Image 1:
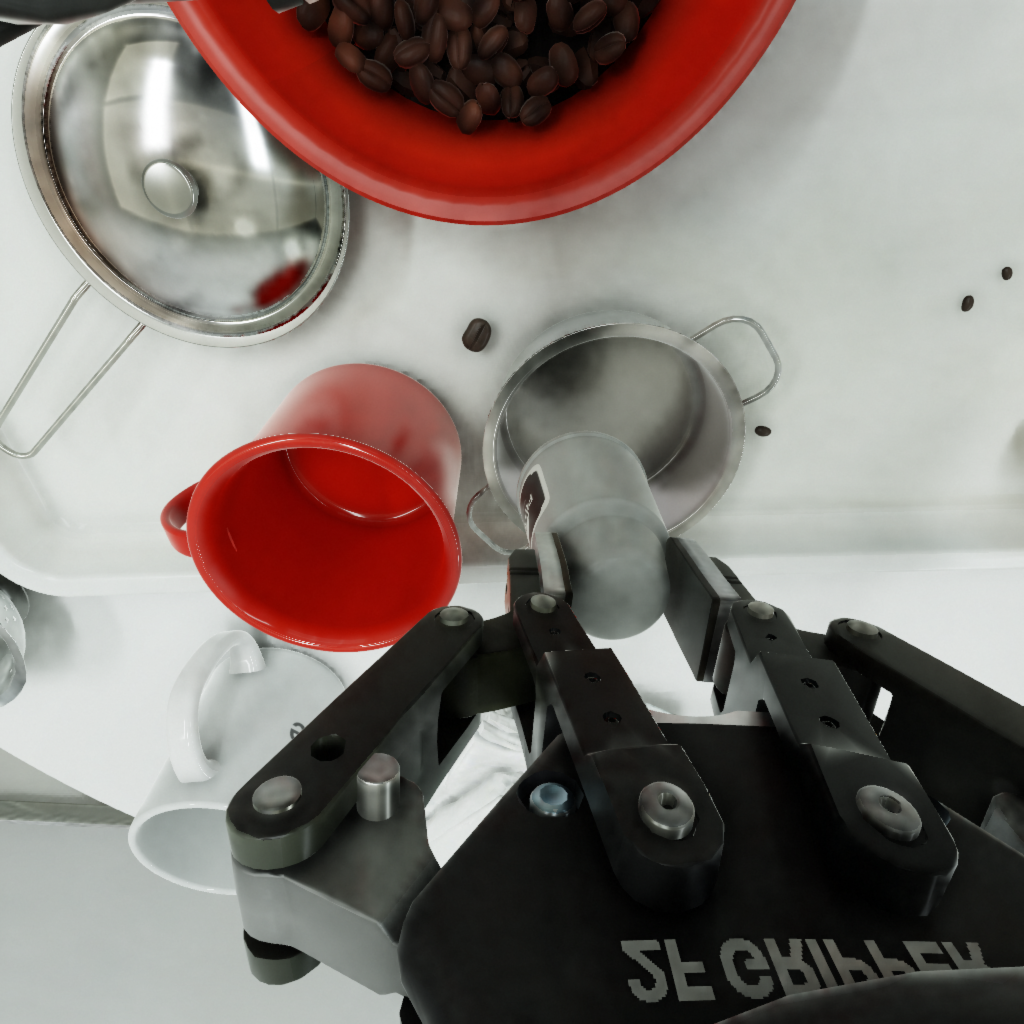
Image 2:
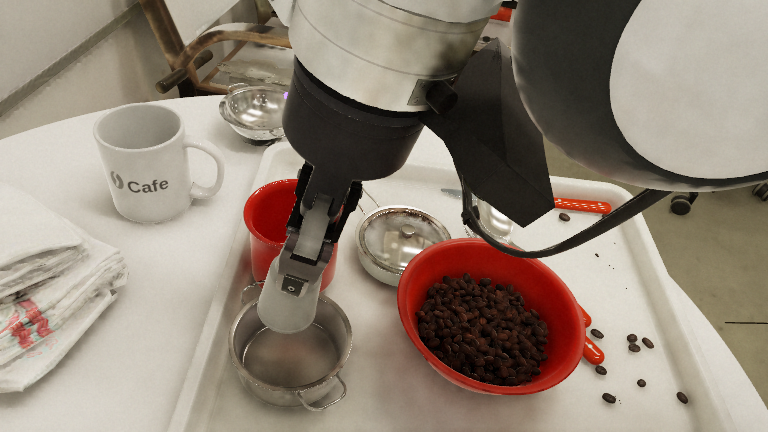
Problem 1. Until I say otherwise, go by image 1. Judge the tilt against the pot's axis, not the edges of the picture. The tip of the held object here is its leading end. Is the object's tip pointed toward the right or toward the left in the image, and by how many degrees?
Toward the left, 4°
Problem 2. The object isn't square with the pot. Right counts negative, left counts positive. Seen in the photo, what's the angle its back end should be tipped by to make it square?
4°
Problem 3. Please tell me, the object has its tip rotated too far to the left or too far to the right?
Too far to the left.
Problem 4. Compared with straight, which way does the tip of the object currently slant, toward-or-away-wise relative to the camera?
Away from the camera
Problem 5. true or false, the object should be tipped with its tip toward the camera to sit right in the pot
true
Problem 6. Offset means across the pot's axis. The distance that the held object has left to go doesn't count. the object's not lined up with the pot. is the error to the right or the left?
to the left
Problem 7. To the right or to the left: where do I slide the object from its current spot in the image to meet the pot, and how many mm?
To the right, 14.5 mm
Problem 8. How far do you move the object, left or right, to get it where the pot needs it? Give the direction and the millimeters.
14.5 mm right
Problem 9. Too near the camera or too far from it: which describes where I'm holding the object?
Too far from it.
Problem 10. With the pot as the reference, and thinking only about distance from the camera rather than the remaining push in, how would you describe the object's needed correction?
Closer to the camera
